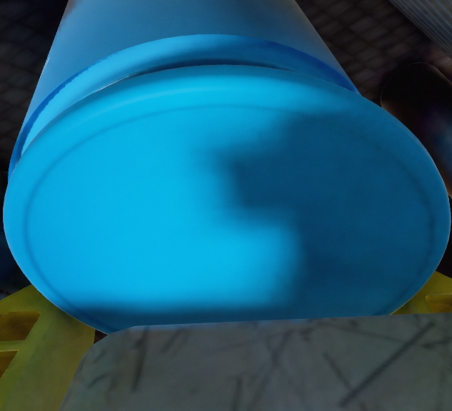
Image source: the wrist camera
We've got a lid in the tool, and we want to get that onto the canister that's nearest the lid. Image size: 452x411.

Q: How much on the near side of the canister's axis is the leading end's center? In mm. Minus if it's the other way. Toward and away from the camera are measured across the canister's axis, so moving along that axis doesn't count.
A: -1.0
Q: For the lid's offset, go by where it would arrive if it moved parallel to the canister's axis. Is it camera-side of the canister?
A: No.
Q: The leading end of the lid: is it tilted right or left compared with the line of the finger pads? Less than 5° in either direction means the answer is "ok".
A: ok
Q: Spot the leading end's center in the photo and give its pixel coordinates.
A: (237, 253)
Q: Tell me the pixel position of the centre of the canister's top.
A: (216, 219)
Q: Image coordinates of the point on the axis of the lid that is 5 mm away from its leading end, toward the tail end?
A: (236, 270)
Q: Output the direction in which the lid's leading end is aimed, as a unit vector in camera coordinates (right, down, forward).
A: [-0.05, -0.72, 0.69]
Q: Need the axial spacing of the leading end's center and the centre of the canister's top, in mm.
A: 11.7 mm
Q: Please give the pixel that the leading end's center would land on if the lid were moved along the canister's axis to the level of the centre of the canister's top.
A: (230, 219)
